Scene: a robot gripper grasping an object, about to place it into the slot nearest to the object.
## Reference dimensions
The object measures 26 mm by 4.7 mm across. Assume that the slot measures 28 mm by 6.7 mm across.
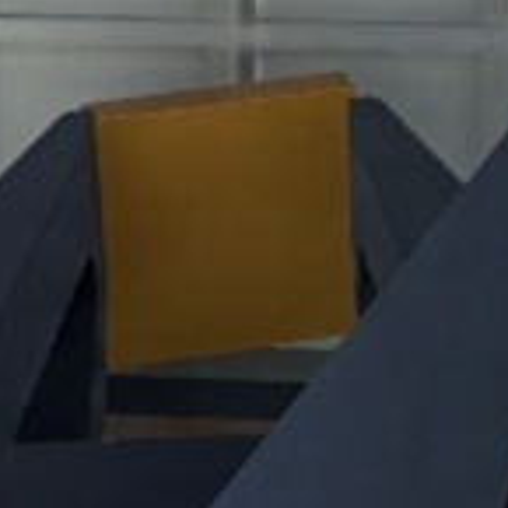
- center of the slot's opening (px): x=229, y=398
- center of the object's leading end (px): x=234, y=340
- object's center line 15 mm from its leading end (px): x=224, y=201
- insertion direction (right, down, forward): [0.00, 0.89, 0.46]
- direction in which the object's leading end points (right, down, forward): [0.07, 0.91, 0.41]
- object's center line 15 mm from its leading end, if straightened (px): x=235, y=205
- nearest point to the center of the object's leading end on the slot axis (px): x=229, y=380
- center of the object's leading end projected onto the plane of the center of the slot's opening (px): x=234, y=358

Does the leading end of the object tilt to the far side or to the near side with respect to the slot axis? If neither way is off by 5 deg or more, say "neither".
neither

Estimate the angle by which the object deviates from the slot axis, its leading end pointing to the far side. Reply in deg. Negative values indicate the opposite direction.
-3

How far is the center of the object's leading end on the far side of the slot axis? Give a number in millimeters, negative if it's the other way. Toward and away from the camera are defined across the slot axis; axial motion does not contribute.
6.9

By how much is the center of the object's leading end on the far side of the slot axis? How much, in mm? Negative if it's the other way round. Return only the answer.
6.9

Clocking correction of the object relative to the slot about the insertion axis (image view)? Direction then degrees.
CW 14 deg

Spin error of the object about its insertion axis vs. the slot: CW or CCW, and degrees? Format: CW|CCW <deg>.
CCW 14

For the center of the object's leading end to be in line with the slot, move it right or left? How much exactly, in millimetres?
0.5 mm left

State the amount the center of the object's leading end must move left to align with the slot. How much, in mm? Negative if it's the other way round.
0.5

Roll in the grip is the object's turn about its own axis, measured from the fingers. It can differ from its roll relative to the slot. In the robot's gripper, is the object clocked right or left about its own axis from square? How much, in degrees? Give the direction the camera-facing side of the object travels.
10 deg right

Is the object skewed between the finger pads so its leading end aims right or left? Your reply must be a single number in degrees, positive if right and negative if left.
1
